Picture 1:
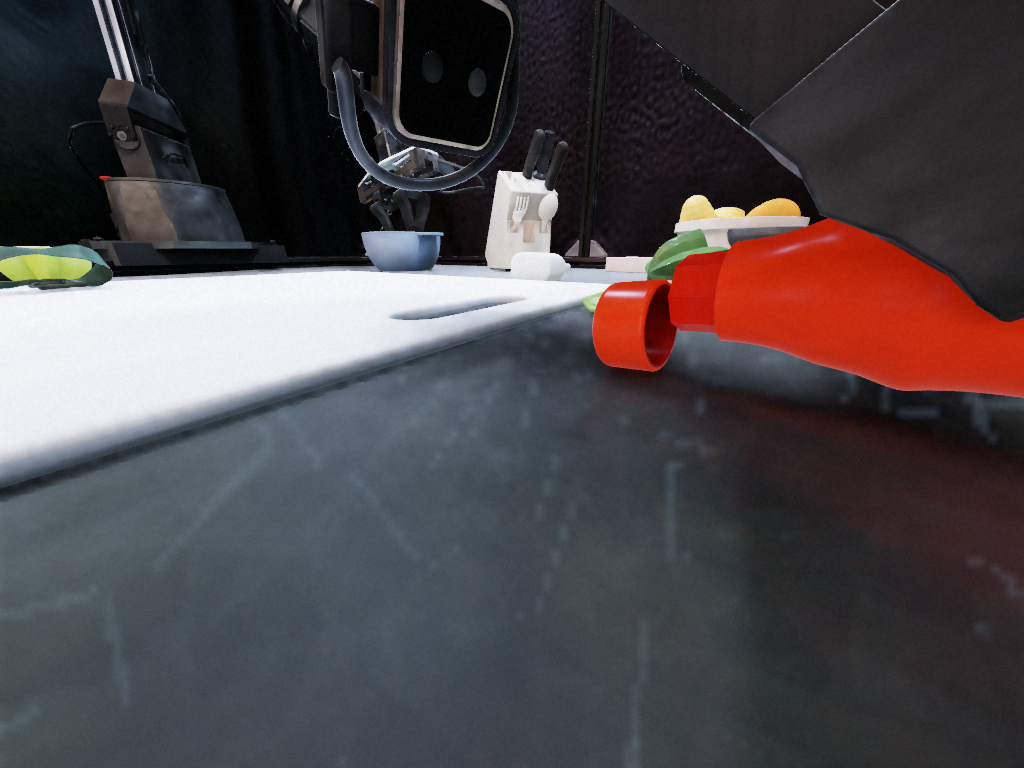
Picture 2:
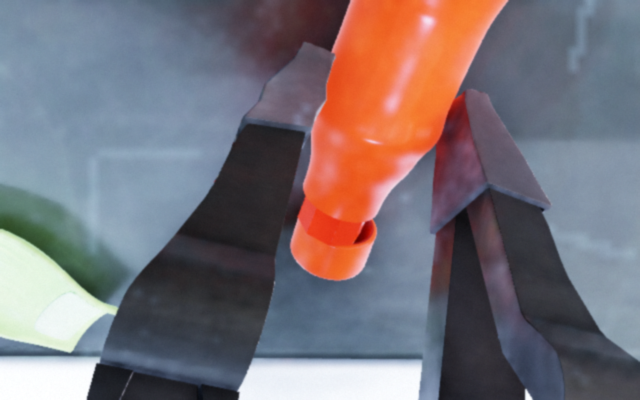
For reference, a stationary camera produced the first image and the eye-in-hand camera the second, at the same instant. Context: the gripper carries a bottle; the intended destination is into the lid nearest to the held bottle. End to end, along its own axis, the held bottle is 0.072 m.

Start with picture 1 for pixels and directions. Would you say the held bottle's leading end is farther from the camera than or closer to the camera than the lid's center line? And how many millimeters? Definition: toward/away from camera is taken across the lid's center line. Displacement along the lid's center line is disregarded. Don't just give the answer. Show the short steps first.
Picture 1: leading end at (684, 293), lid at (662, 326)
Picture 2: leading end at (328, 225), lid at (339, 220)
Let g be the gap along the axis, d the offset away from picture 1's camera, and s the offset downward in picture 1
s ≈ -7.0 mm
In picture 1 it looks 3.7 mm out along the axis: 0.93 g + 0.36 d + 0.02 s = 3.7
In picture 2 it looks -1.9 mm across the axis (right is positive): -0.99 d - 0.14 s = -1.9
Solving: g = 3.0 mm, d = 2.9 mm
=> farther, 2.9 mm
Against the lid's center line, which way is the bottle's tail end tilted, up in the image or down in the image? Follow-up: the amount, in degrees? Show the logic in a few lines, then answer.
Leading end at (684, 293)
30 mm back along its center line: (894, 290)
If it were straight, that would be at (895, 285)
The difference has a component of 5.5 px down in the image
At about 7.08 px/mm, that's 5.5 / 7.08 = 0.8 mm
Its tail end leans asin(0.8 / 30) = 2° that way, so its leading end points up in the image
=> down, 2 deg
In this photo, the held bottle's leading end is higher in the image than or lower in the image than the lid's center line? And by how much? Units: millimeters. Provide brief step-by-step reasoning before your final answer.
Leading end at (684, 293), lid at (662, 326)
Gap along the axis ≈ 3.0 mm
Pushed straight in, it lands at (670, 294)
Its miss has a component of 32.4 px up in the image
Scale that way ≈ 4.61 px/mm
Offset = 32.4 / 4.61 = 7.0 mm
=> higher, 7.0 mm
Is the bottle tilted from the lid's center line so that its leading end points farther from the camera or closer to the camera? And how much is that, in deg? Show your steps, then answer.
If it were straight, the bottle would be seen about 72° from end-on
It's seen about 68° from end-on
Its tail end leans 72 - 68 = 4° closer to the camera, so its leading end points farther from the camera
=> farther, 4 deg
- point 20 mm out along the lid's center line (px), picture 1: (776, 329)
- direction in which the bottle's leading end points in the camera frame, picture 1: [-0.65, -0.19, 0.73]
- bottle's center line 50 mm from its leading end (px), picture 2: (406, 43)
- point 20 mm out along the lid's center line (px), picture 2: (361, 156)
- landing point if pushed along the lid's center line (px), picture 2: (325, 234)
